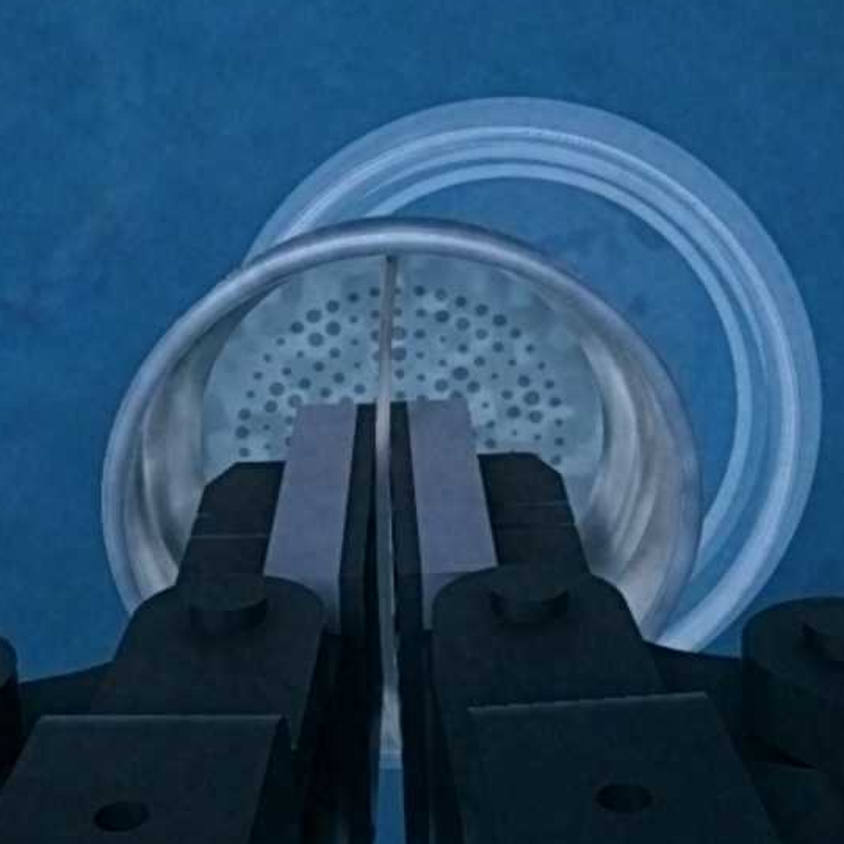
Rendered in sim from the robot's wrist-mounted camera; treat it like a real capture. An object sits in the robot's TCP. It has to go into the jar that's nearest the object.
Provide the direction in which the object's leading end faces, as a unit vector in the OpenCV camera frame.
[-0.02, -0.31, 0.95]

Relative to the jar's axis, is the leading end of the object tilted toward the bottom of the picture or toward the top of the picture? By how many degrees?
Up, 19 degrees

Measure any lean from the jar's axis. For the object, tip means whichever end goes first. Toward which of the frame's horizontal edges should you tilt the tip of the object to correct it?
Toward the bottom edge

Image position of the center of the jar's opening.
(501, 422)

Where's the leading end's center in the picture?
(401, 436)

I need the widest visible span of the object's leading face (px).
460 px

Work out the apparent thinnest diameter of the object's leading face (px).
415 px

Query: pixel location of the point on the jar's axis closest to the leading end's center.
(494, 437)

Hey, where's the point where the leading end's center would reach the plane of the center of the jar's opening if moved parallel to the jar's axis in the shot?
(414, 421)

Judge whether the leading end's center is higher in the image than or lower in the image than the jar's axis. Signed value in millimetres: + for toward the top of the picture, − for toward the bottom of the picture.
0

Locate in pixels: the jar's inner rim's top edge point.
(501, 153)

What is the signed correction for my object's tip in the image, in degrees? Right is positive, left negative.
6°

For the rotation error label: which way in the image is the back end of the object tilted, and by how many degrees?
Right, 6°

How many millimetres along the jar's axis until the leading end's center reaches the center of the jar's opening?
Can't tell exactly from nearly end-on: probably 0 to 17 mm. A look from the side would help.
